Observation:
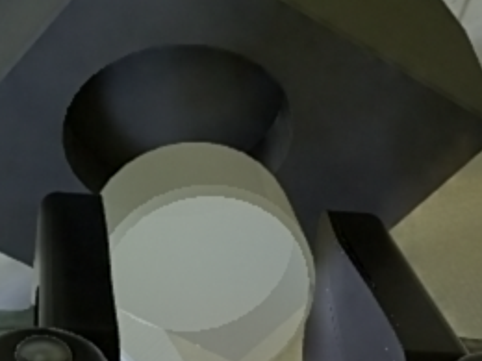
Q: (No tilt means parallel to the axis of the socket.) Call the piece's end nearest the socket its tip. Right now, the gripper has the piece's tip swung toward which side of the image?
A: Left

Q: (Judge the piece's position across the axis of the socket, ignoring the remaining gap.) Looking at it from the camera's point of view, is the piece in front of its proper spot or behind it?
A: behind

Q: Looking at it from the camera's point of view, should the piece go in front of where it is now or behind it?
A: front

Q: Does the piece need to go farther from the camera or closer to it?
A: Closer to the camera, by 11.1 mm.

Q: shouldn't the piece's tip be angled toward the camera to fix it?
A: yes
